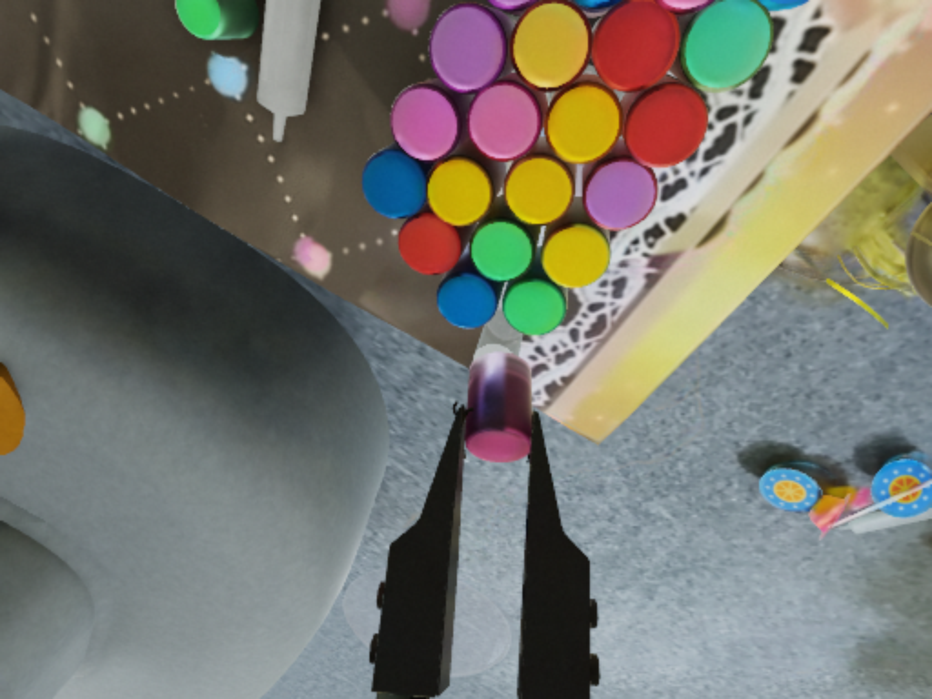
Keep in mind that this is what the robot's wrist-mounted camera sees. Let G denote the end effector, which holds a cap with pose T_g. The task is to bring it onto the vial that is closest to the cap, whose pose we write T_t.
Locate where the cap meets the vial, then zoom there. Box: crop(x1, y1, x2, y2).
crop(450, 290, 640, 480)
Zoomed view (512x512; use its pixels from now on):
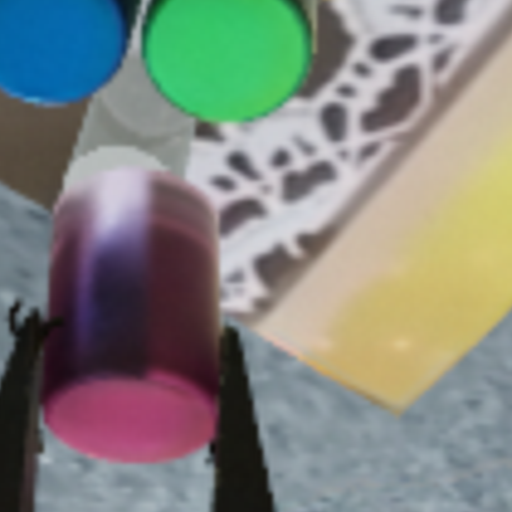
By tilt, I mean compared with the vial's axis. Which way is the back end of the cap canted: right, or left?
It's canted right.
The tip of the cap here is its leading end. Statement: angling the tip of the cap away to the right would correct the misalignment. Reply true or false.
true
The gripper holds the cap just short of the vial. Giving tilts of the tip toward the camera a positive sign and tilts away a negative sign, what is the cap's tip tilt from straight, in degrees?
+16.7°
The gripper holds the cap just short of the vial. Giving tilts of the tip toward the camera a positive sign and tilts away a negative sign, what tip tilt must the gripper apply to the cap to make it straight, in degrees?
-16.7°
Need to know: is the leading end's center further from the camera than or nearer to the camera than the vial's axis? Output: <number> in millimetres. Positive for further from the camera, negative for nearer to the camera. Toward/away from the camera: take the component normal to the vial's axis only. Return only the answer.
-0.9
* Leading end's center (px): (135, 221)
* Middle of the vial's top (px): (121, 197)
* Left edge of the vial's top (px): (62, 182)
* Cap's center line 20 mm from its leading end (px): (131, 389)
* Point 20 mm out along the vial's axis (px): (91, 309)
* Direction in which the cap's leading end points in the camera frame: [0.06, -0.75, 0.66]
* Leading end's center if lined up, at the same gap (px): (114, 223)
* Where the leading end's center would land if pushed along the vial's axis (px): (141, 194)
